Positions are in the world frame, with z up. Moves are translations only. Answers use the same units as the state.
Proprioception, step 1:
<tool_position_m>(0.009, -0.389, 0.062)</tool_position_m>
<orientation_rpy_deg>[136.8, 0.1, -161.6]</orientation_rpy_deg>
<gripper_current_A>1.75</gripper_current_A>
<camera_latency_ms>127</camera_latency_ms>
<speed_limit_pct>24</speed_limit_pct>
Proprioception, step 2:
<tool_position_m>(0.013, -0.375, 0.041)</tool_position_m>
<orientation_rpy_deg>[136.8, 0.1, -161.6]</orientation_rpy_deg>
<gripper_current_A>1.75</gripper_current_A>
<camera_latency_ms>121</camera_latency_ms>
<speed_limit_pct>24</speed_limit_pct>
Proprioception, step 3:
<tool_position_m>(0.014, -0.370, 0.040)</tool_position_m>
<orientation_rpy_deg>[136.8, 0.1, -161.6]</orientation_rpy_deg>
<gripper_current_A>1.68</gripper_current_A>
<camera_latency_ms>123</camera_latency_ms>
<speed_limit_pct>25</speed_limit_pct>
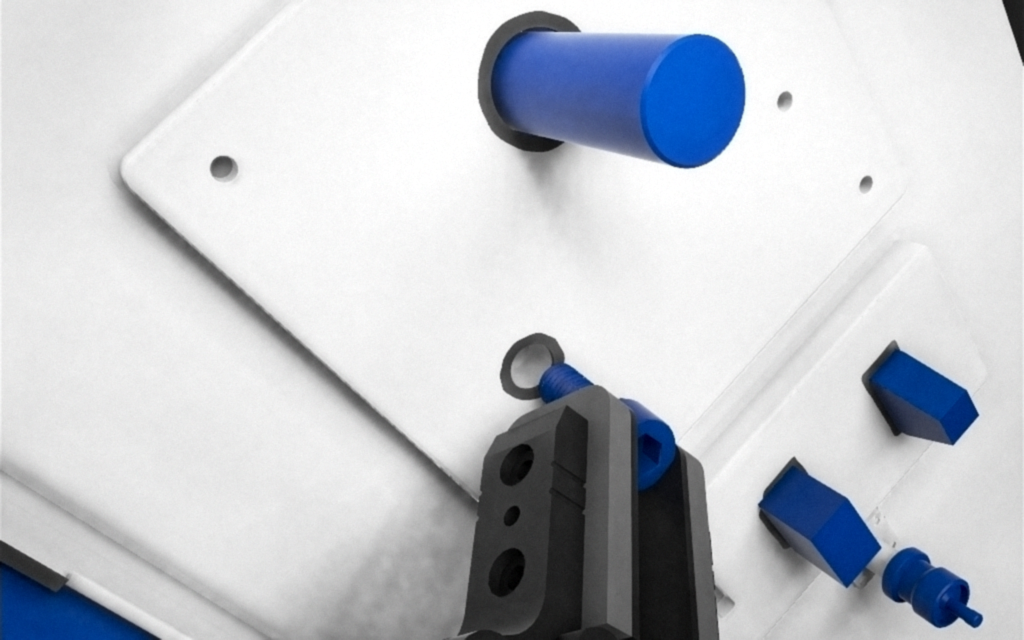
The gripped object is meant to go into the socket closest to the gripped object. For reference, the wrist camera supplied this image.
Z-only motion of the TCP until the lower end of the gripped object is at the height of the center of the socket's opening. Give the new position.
(0.014, -0.370, 0.039)

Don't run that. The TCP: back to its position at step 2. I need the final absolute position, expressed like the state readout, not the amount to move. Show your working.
Now at (0.014, -0.370, 0.040)
Move by (-0.001, -0.005, 0.001)
x: 0.014 - 0.001 = 0.013
y: -0.370 - 0.005 = -0.375
z: 0.040 + 0.001 = 0.041
Final answer: (0.013, -0.375, 0.041)

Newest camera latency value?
123 ms
